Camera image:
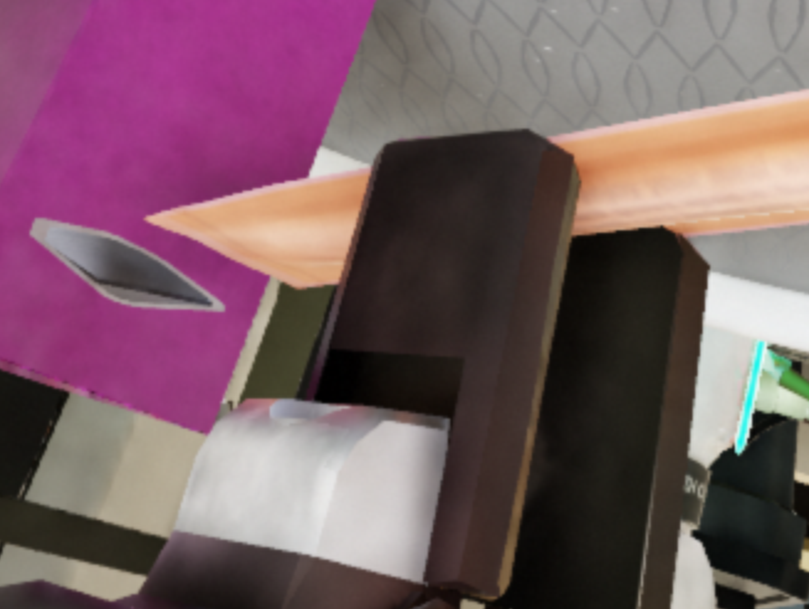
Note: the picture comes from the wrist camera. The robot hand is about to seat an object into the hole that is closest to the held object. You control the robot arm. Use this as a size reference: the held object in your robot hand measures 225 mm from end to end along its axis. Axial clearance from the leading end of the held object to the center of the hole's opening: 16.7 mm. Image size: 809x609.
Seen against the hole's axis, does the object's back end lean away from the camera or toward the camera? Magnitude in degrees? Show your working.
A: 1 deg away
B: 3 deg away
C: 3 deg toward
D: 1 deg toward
If it were straight, the object would be seen about 38° from end-on
It's seen about 41° from end-on
Its back end leans 41 - 38 = 3° away from the camera, so its leading end points toward the camera
So: B

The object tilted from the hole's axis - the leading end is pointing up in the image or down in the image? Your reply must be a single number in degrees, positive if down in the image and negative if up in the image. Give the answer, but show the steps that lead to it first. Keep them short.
Leading end at (224, 253)
50 mm back along its center line: (554, 205)
If it were straight, that would be at (536, 302)
The difference has a component of 99.5 px up in the image
At about 10.34 px/mm, that's 99.5 / 10.34 = 9.6 mm
Its back end leans asin(9.6 / 50) = 11° that way, so its leading end points down in the image
So: 11
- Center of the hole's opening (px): (132, 275)
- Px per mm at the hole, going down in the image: 8.0
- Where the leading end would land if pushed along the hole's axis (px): (147, 241)
